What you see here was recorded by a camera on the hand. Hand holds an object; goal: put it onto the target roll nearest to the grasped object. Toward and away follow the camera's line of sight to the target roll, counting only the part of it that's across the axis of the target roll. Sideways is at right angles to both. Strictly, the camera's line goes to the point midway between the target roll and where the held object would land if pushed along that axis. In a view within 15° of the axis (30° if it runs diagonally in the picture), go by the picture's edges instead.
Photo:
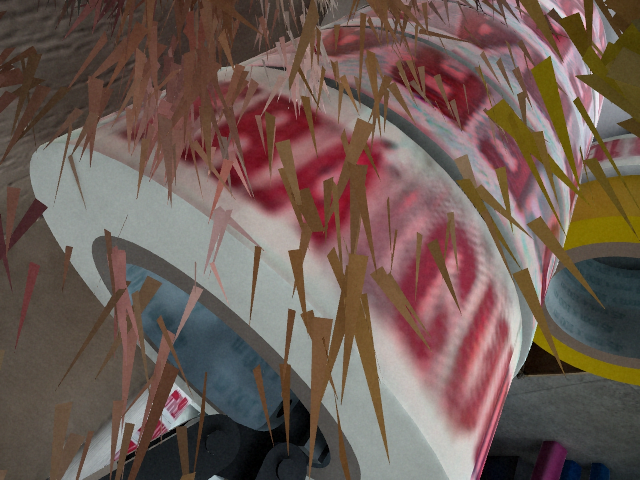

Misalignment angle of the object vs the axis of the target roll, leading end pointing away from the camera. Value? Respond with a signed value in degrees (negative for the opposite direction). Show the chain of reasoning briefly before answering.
If it were straight, the object would be seen about 59° from end-on
It's seen about 60° from end-on
Its back end leans 60 - 59 = 1° away from the camera, so its leading end points toward the camera
Answer: -1
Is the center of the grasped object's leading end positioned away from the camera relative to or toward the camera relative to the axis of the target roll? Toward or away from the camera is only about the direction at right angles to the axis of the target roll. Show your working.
Leading end at (303,274), target roll at (312,272)
Gap along the axis ≈ 7.1 mm
Pushed straight on, it lands at (314,262)
Its miss has a component of 9.1 px toward the camera
Scale that way ≈ 1.48 px/mm
Offset = 9.1 / 1.48 = 6.1 mm
Answer: toward
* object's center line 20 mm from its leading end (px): (266,315)
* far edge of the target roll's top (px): (261,327)
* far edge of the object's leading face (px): (256,327)
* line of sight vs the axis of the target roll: 58 degrees
